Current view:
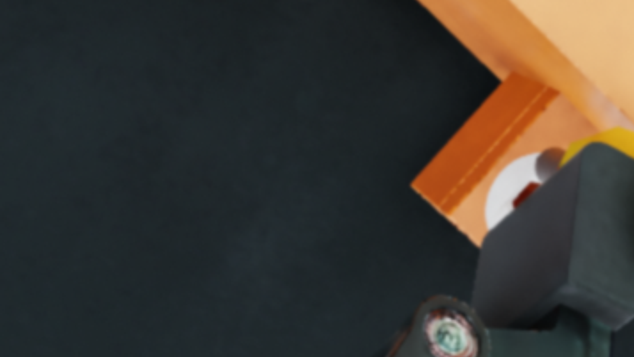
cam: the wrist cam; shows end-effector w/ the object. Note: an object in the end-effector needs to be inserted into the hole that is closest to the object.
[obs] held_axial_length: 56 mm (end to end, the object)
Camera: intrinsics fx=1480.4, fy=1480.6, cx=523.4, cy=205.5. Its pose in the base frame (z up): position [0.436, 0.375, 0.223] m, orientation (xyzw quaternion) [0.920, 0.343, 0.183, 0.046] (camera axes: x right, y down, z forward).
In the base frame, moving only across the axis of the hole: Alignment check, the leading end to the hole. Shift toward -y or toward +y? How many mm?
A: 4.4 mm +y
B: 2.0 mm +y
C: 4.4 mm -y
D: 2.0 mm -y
C
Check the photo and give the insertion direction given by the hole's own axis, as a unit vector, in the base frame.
[0.00, 0.00, -1.00]
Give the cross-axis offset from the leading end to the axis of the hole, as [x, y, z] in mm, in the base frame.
[6.6, -4.4, 0.0]
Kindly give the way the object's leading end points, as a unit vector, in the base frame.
[0.01, -0.03, -1.00]
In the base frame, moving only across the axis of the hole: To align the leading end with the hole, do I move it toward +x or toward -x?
+x
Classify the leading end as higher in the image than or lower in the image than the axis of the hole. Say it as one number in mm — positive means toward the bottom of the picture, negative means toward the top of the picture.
-7.7
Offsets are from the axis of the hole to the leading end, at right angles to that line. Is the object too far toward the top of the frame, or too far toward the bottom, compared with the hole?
Too far toward the top
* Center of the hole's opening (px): [539, 208]
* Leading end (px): [543, 162]
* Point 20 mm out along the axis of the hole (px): [591, 243]
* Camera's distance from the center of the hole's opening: 19.6 cm
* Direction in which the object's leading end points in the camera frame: [-0.31, -0.18, 0.93]
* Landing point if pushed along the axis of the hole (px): [526, 152]
